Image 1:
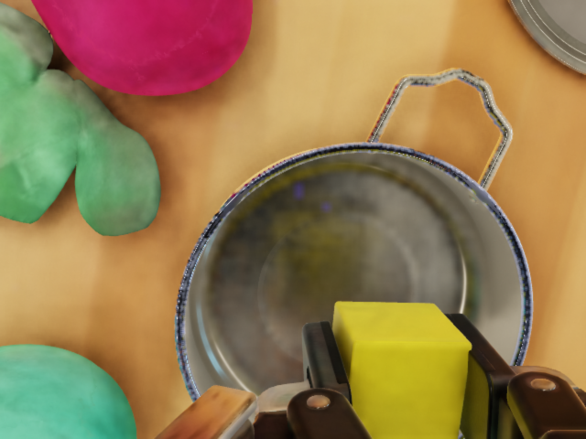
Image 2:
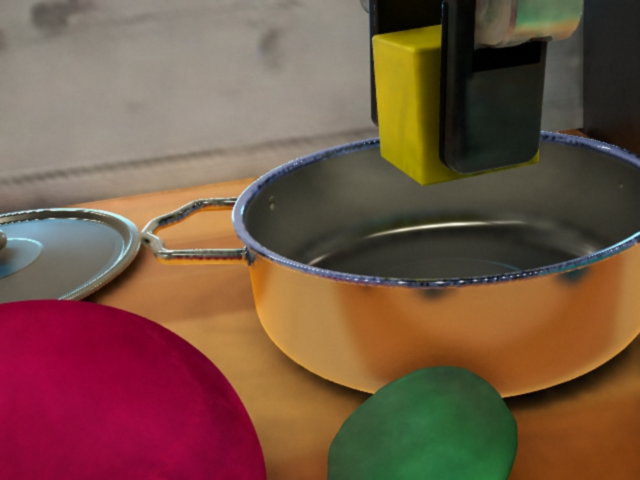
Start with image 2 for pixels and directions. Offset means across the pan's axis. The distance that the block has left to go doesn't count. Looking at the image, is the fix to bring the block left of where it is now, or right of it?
The fix is to bring it left.

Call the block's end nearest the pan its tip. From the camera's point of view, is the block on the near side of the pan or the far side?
The far side.

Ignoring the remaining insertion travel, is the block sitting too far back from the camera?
Yes.

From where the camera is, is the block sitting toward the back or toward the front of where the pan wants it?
back
